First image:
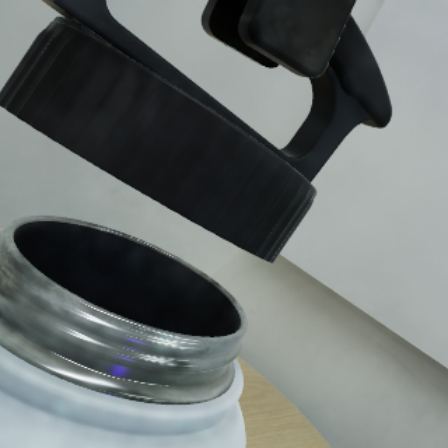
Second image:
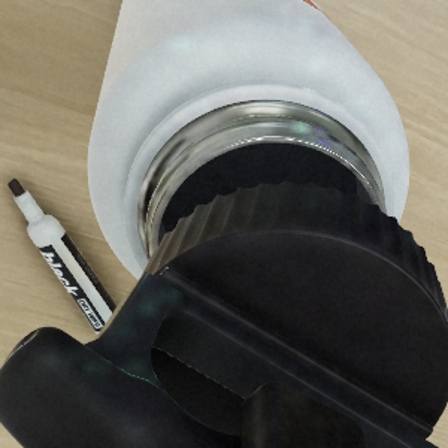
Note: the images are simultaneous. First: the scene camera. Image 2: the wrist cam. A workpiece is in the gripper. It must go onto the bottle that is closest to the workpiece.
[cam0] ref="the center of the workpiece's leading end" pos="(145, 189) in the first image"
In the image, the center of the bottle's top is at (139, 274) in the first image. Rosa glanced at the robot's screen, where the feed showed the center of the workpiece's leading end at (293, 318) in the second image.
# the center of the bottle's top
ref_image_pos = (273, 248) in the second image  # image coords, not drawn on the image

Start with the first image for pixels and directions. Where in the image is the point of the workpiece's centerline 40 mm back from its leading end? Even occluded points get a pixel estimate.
(238, 49)
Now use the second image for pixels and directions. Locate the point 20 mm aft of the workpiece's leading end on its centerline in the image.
(289, 375)
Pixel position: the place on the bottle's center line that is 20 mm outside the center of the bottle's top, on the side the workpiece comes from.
(284, 294)
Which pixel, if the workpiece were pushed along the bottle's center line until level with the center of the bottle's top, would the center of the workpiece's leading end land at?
(281, 273)
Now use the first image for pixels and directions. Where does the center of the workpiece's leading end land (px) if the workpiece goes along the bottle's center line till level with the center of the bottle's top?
(108, 259)
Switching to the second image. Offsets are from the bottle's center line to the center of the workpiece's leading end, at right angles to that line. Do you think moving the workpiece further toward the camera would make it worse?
No
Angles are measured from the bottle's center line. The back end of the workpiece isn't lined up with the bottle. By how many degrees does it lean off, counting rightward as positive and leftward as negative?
-11°
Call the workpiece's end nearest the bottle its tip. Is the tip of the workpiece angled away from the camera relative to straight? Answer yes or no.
yes
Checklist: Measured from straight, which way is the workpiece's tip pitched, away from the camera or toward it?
The tip is pitched 2° away from the camera.
